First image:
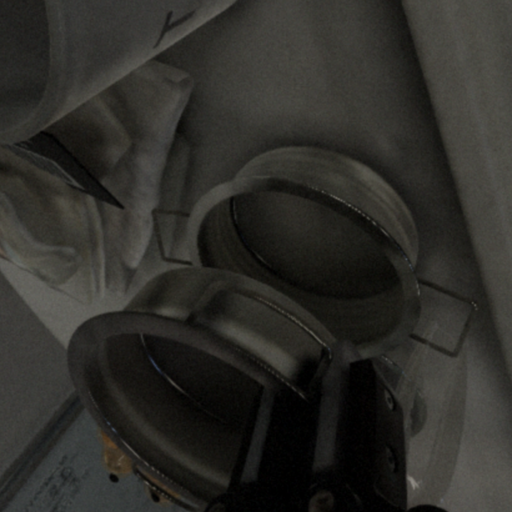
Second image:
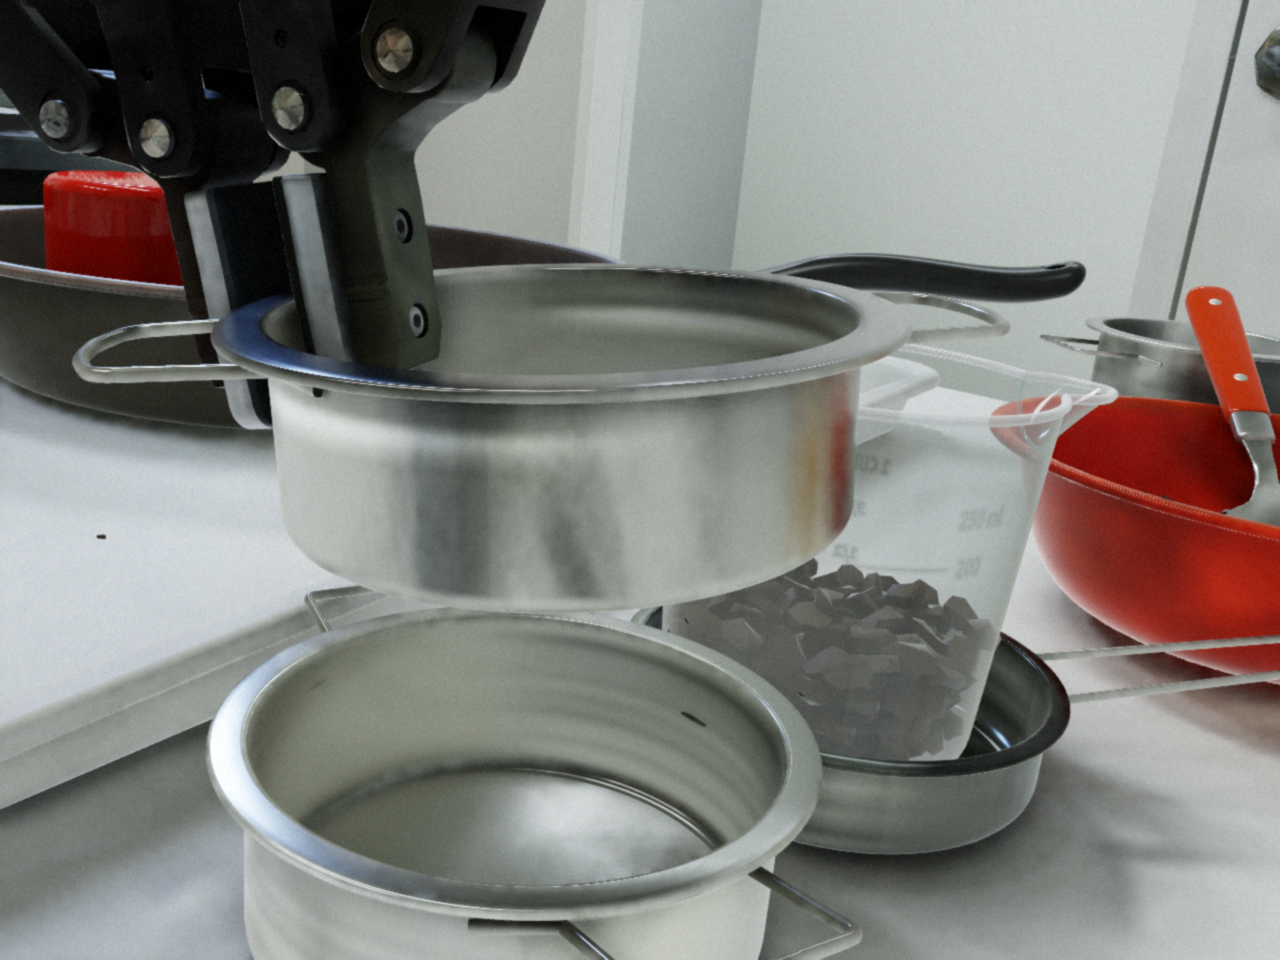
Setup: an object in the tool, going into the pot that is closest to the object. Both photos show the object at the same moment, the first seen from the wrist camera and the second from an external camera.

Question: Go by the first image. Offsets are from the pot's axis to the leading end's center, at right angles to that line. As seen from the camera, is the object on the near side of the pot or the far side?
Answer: far
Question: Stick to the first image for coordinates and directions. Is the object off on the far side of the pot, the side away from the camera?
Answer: Yes
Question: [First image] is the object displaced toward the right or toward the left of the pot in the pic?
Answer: toward the left
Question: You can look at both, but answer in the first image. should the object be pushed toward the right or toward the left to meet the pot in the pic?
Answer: toward the right
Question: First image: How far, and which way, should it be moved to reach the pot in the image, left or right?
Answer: 4 mm right
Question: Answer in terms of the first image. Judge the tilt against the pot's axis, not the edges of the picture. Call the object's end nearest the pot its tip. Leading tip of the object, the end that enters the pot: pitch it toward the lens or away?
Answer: Toward the lens
